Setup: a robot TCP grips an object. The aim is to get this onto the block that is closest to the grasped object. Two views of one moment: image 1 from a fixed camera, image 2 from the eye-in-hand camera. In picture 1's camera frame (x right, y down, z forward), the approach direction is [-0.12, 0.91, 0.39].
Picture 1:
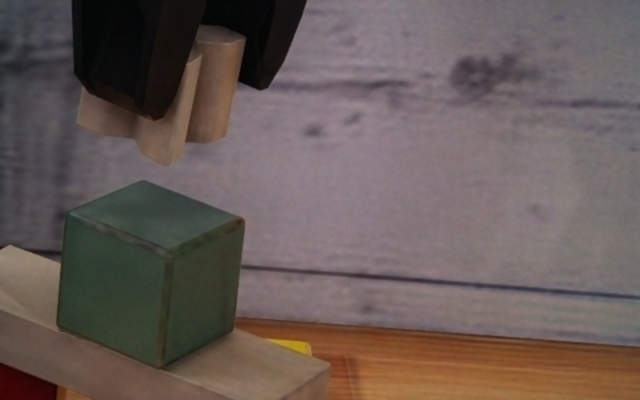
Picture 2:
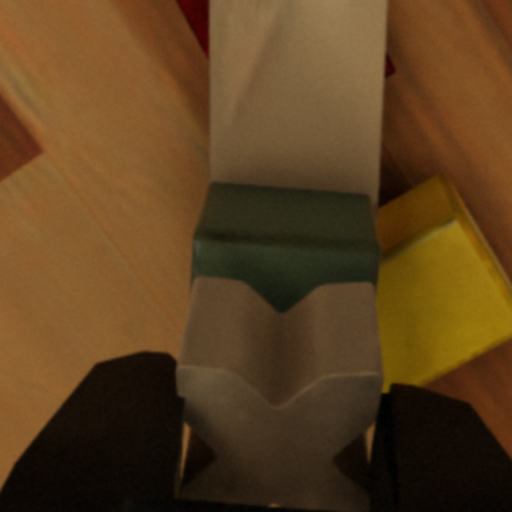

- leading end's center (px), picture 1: [152, 130]
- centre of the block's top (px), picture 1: [156, 213]
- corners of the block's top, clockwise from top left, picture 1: [62, 210], [142, 176], [249, 217], [171, 253]
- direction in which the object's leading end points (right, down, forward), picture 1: [-0.20, 0.88, 0.44]
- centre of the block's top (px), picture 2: [279, 328]
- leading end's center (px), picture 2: [280, 357]
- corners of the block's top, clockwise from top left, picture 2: [192, 229], [383, 245], [362, 421], [182, 407]
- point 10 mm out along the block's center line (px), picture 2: [279, 354]
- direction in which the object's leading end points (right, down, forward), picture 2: [0.04, -0.44, 0.90]
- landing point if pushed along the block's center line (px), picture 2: [281, 307]
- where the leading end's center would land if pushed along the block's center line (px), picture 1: [144, 208]

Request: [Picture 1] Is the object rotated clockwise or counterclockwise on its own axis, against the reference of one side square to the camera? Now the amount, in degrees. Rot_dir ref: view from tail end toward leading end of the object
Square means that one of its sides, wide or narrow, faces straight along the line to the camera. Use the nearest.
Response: 30 degrees clockwise

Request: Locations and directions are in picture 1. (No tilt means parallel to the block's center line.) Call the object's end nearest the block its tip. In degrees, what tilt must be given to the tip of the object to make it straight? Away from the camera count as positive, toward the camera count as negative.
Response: -4°

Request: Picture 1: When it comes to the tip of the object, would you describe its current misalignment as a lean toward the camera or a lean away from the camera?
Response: Away

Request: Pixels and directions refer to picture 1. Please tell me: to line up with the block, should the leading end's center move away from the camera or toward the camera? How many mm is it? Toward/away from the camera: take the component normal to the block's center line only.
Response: 2.0 mm toward

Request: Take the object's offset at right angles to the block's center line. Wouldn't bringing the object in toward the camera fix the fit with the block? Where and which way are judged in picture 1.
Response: Yes

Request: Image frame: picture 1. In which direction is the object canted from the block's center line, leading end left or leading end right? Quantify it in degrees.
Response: 5 degrees left

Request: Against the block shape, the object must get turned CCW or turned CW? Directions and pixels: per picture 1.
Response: CW
